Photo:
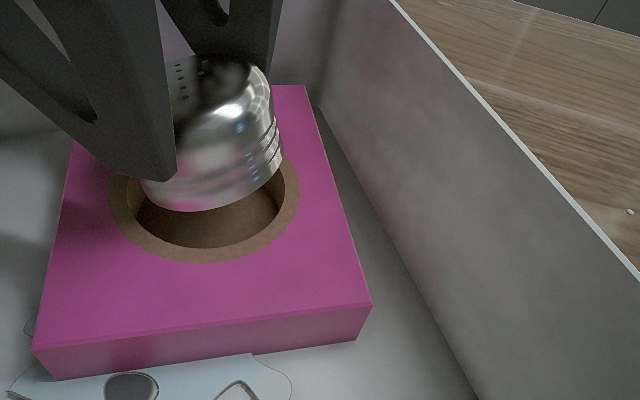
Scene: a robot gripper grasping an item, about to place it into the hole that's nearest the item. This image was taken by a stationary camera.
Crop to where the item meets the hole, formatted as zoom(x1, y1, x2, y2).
zoom(70, 20, 380, 330)
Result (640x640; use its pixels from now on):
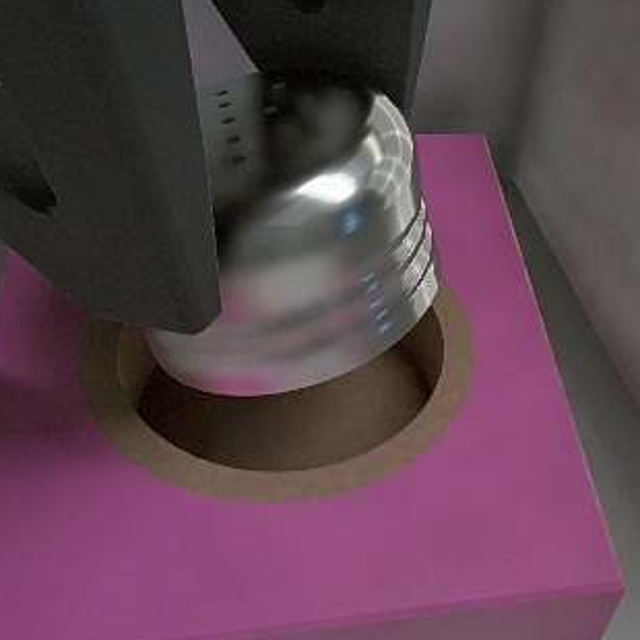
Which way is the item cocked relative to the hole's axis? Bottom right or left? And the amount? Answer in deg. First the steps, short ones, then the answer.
Bottom at [297, 292]
20 mm back along its center line: [234, 132]
If it were straight, that would be at [290, 145]
The difference has a component of 56.0 px left
At about 10.64 px/mm, that's 56.0 / 10.64 = 5.3 mm
Its tail end leans asin(5.3 / 20) = 15° that way, so its bottom points right
Answer: Right, 15°
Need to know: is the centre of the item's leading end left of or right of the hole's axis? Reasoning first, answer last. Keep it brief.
Bottom at [297, 292], hole at [286, 340]
Gap along the axis ≈ 6.7 mm
Pushed straight in, it lands at [299, 333]
Its miss has a component of 13.1 px right
Scale that way ≈ 8.73 px/mm
Offset = 13.1 / 8.73 = 1.5 mm
Answer: Right
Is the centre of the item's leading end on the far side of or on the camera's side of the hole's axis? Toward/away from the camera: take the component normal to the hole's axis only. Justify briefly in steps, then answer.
Bottom at [297, 292], hole at [286, 340]
Gap along the axis ≈ 6.7 mm
Pushed straight in, it lands at [299, 333]
Its miss has a component of 7.0 px away from the camera
Scale that way ≈ 6.24 px/mm
Offset = 7.0 / 6.24 = 1.1 mm
Answer: Far side
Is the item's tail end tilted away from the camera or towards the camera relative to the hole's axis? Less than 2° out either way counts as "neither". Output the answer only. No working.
Away
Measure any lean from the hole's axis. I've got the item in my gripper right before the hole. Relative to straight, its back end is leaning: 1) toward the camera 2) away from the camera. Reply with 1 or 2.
2
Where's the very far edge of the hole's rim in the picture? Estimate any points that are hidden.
[281, 235]
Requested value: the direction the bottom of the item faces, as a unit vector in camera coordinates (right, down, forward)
[0.15, 0.73, 0.67]
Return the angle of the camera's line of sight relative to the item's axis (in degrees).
56°
